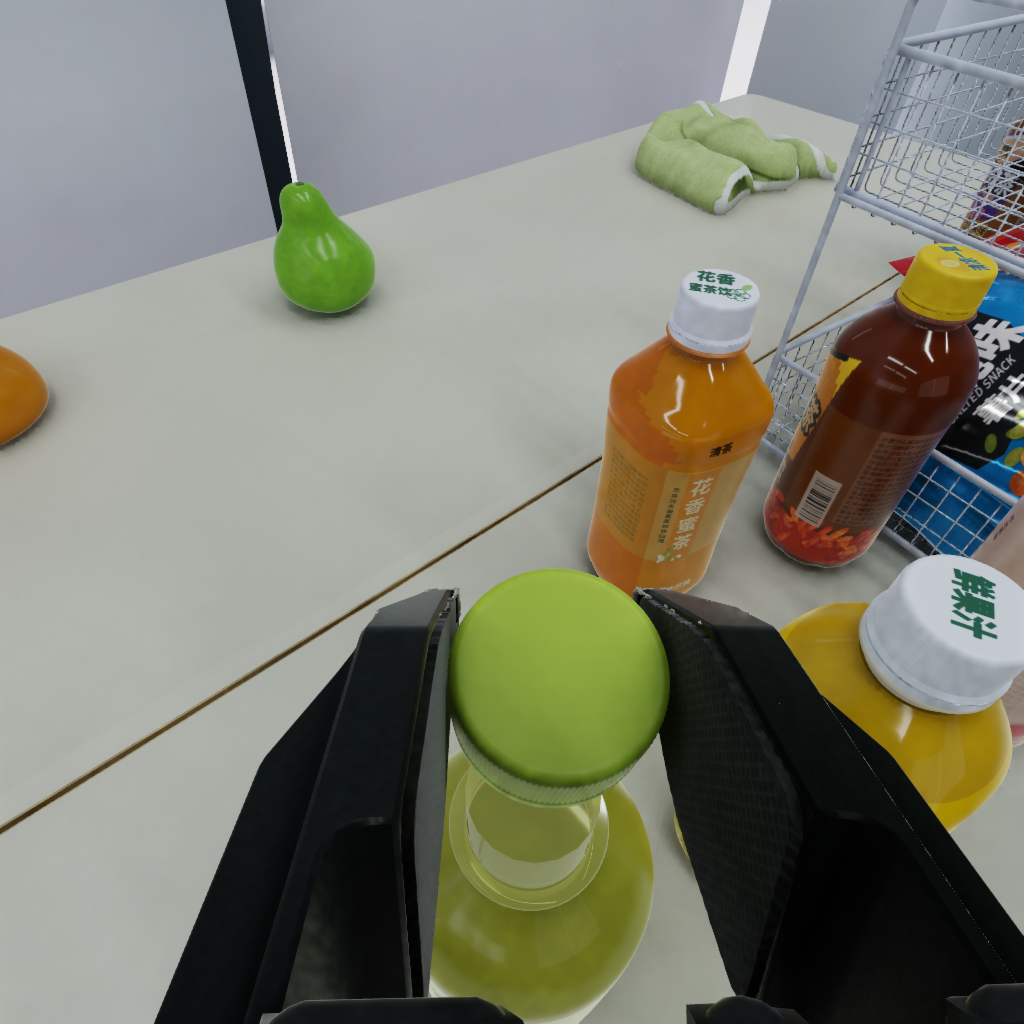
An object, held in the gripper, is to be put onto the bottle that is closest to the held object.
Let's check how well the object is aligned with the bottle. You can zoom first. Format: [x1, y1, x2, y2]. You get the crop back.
[390, 540, 790, 940]
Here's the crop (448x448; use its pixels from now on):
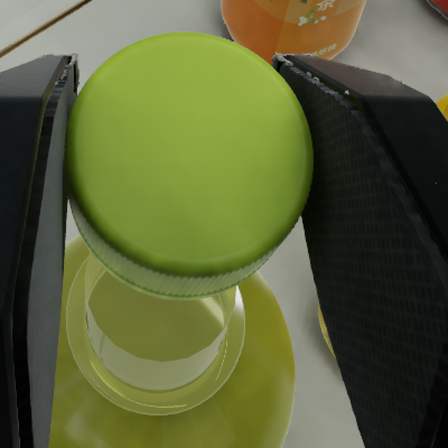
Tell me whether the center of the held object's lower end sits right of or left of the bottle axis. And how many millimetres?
Right, 0.6 mm
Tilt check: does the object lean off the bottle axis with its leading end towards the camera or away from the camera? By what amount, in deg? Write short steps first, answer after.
If it were straight, the object would be seen about 27° from end-on
It's seen about 15° from end-on
Its top leans 27 - 15 = 12° towards the camera, so its leading end points away from the camera
So: Away, 12 deg
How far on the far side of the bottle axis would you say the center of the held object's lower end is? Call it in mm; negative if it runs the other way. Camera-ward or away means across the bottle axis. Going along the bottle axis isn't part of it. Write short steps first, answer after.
Leading end at (178, 182), bottle at (161, 278)
Gap along the axis ≈ 26.8 mm
Pushed straight on, it lands at (167, 259)
Its miss has a component of 20.1 px away from the camera
Scale that way ≈ 6.28 px/mm
Offset = 20.1 / 6.28 = 3.2 mm
So: 3.2
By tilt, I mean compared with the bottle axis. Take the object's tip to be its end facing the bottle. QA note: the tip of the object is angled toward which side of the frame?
Left
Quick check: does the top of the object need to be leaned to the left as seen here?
Yes.
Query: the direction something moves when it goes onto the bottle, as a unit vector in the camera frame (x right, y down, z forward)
[-0.02, 0.67, 0.74]
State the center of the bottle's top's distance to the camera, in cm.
12.7 cm
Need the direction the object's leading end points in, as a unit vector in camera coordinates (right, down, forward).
[-0.03, 0.51, 0.86]
